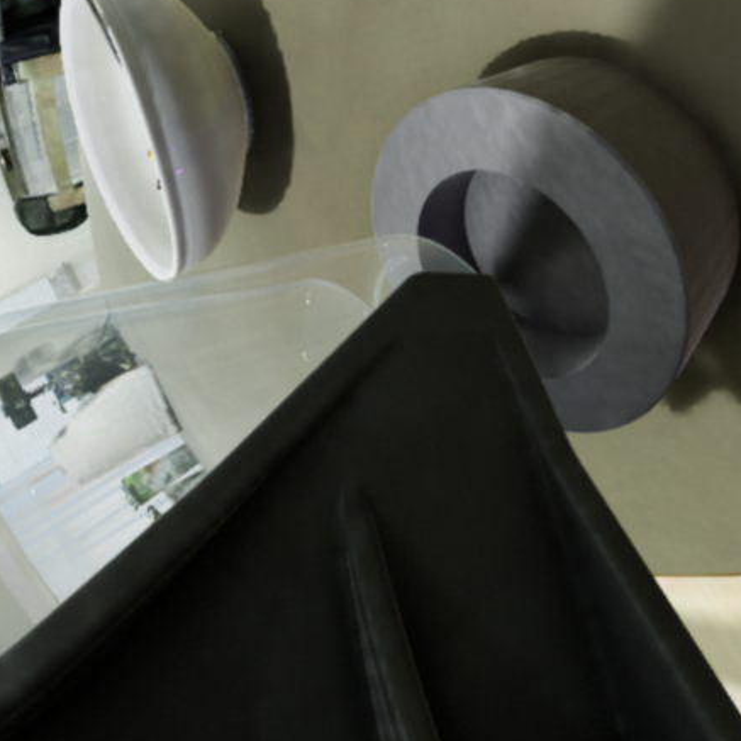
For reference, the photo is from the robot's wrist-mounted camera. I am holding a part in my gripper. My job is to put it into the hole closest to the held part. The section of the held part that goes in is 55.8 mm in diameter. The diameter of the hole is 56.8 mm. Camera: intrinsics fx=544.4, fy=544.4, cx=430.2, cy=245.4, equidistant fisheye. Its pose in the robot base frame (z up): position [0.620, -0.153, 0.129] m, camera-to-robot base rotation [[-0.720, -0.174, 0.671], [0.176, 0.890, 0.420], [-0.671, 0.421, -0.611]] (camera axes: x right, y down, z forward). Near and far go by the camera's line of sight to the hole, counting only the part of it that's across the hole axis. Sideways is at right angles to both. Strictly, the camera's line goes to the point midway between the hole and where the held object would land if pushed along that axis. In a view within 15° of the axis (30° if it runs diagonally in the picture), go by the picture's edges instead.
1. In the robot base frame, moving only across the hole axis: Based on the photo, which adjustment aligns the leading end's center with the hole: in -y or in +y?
+y

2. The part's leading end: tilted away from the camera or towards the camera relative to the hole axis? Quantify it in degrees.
0°

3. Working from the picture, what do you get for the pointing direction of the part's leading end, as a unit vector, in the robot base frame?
[-0.08, 0.09, -0.99]

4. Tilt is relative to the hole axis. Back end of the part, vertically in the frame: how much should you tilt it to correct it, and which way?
7°, down

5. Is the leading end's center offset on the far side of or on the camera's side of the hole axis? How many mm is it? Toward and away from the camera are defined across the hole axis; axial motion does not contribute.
Camera's side, 9 mm

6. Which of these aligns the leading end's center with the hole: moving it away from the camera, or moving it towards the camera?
Away

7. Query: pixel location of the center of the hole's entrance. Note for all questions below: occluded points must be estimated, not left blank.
(503, 281)

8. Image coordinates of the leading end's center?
(440, 354)

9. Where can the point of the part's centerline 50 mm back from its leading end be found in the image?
(202, 486)

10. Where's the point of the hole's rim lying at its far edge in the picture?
(451, 324)

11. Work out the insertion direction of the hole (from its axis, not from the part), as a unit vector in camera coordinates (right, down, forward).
[0.67, -0.42, 0.61]

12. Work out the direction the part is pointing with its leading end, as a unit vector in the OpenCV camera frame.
[0.74, -0.33, 0.59]

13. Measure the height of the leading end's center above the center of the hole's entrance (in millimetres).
32 mm

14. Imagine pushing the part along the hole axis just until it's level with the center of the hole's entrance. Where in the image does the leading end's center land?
(534, 277)

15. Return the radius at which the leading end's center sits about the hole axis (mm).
10 mm
